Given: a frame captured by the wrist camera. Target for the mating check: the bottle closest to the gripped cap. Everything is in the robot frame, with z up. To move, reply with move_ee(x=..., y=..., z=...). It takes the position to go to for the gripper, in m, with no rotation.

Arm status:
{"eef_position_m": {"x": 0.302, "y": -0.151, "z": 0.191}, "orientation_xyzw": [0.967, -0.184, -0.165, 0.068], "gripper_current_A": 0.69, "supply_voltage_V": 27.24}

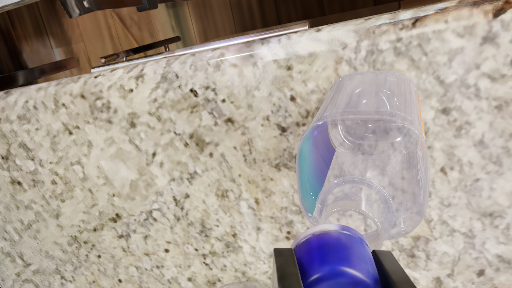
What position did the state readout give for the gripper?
{"x": 0.302, "y": -0.151, "z": 0.191}
